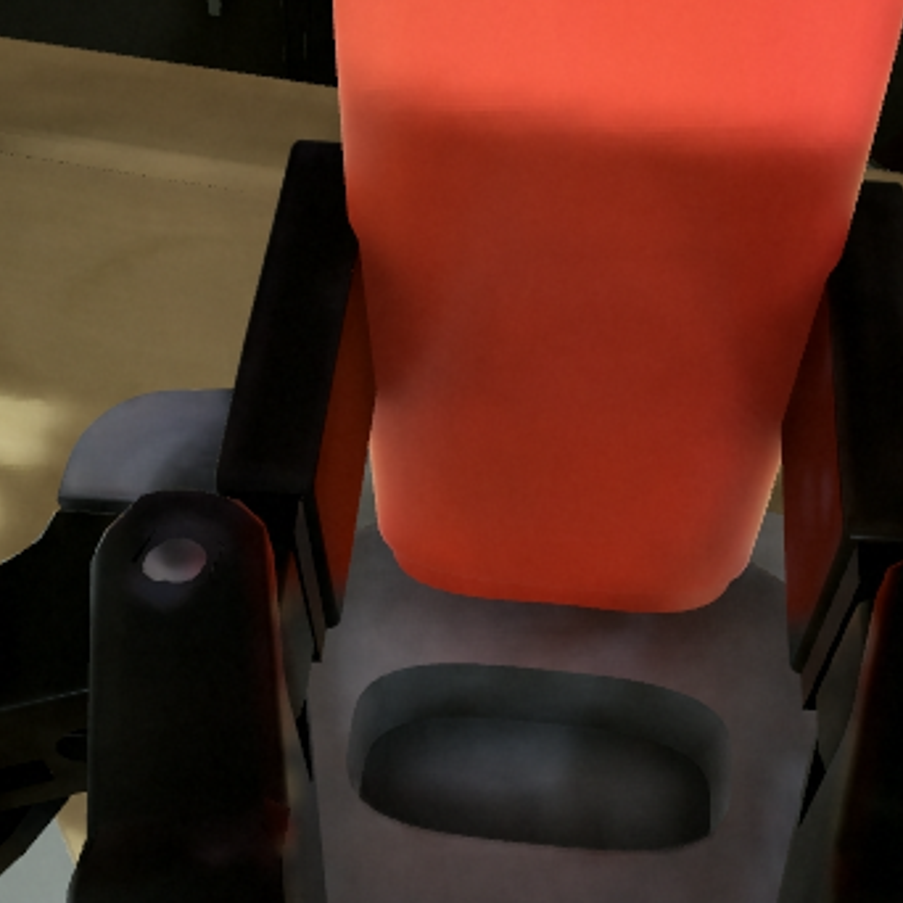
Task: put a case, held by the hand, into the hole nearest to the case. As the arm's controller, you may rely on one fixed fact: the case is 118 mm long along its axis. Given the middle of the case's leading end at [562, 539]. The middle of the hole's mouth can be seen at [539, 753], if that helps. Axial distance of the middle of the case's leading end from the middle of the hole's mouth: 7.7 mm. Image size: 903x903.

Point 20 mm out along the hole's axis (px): [546, 685]
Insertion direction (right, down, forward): [-0.01, 0.51, 0.86]

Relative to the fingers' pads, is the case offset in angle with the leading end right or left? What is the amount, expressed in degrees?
0°
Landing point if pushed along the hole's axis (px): [559, 569]
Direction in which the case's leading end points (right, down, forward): [-0.01, 0.52, 0.85]

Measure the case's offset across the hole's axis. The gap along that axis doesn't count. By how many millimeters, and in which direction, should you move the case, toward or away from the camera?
24 mm toward the camera

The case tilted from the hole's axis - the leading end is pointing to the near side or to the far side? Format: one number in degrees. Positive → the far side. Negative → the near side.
-1

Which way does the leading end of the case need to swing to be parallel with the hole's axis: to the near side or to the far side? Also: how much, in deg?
Far side, 1°
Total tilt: 1°
